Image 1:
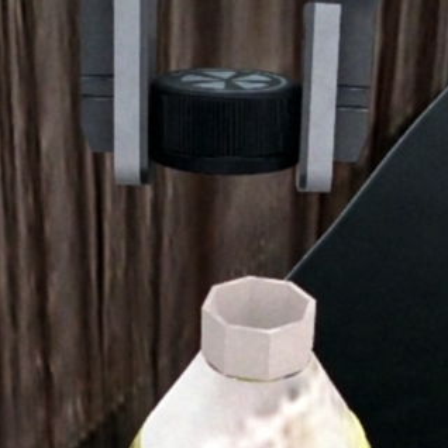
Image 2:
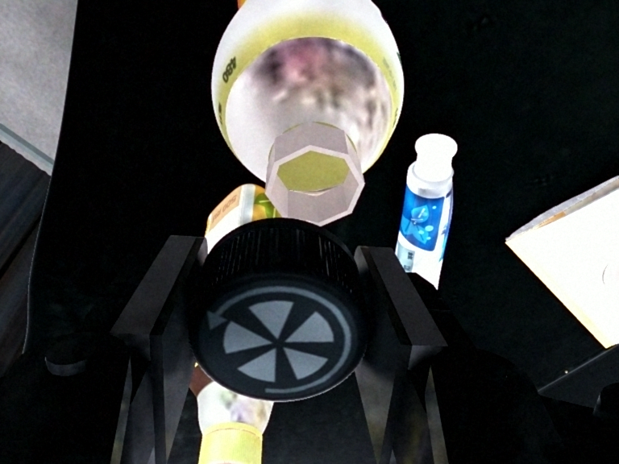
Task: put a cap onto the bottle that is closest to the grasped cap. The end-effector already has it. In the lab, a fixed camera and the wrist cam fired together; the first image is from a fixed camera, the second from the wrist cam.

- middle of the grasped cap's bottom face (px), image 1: (225, 156)
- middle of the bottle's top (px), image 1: (259, 303)
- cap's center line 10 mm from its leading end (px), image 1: (226, 109)
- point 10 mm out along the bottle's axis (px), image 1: (261, 264)
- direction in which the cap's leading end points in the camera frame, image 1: [-0.04, 0.93, 0.37]
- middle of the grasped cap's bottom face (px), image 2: (280, 286)
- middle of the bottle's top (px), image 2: (315, 189)
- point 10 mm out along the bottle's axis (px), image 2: (316, 212)
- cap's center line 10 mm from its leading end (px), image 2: (279, 319)
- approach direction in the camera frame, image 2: [-0.03, -0.64, 0.76]
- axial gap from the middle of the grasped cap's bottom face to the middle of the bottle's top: 35 mm
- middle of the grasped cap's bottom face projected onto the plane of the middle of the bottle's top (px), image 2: (283, 186)
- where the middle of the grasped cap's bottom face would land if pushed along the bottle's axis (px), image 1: (223, 301)
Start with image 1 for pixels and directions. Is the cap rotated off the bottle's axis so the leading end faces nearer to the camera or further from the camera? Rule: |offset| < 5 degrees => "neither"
nearer
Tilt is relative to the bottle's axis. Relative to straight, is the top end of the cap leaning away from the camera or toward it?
It leans 10 degrees away from the camera.
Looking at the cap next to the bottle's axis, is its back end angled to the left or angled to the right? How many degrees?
left, 1 degree
